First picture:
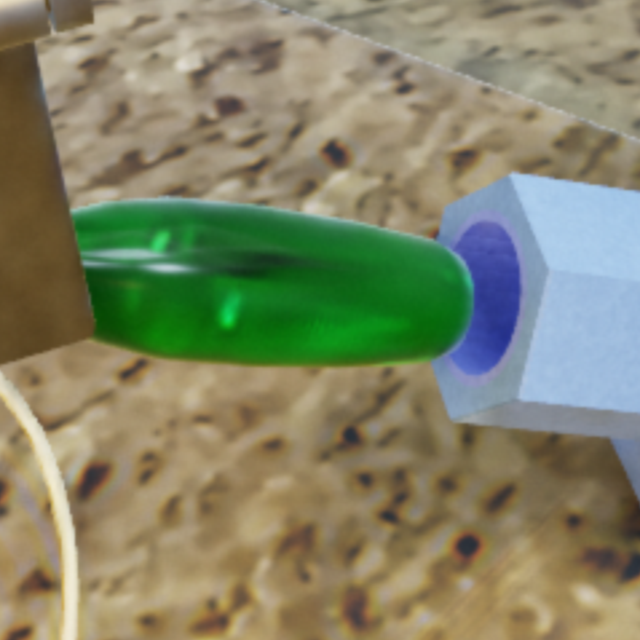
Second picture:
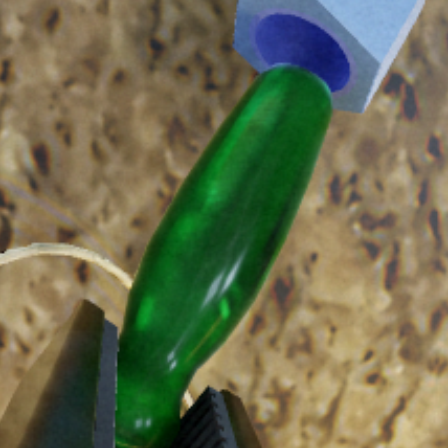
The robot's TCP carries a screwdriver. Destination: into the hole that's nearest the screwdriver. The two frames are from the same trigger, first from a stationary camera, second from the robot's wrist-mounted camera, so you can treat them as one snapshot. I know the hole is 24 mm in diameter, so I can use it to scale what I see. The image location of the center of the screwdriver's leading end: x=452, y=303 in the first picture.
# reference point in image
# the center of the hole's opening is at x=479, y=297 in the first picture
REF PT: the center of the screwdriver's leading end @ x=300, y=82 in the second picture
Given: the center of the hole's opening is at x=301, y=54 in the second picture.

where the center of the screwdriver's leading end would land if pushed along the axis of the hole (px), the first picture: x=488, y=308
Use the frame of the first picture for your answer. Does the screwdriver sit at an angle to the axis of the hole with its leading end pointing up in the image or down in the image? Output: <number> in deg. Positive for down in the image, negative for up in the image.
-2
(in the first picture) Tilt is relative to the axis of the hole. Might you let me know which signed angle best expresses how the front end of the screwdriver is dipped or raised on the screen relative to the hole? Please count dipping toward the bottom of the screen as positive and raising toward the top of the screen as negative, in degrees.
-2°
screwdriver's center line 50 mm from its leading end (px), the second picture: x=198, y=277
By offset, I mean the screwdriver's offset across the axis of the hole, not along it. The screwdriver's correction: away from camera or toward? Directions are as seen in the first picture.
Away from the camera.
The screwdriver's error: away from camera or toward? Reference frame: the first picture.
Toward the camera.
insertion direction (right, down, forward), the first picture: [0.91, 0.16, 0.38]
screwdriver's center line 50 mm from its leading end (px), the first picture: x=162, y=277
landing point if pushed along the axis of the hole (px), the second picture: x=313, y=63
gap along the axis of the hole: 6.3 mm
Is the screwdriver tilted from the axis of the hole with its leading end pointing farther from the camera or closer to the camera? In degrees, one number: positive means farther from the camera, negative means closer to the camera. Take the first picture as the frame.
+5
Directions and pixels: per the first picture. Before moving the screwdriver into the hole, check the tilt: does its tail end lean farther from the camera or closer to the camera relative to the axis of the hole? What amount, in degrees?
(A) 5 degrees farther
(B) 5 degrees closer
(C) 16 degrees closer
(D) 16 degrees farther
B
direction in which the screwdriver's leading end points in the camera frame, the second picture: [0.42, -0.70, 0.57]
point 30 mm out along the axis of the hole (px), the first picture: x=306, y=275
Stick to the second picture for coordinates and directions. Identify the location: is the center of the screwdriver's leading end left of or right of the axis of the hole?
right
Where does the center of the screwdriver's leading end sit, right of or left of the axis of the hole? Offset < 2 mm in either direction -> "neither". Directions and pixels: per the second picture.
right
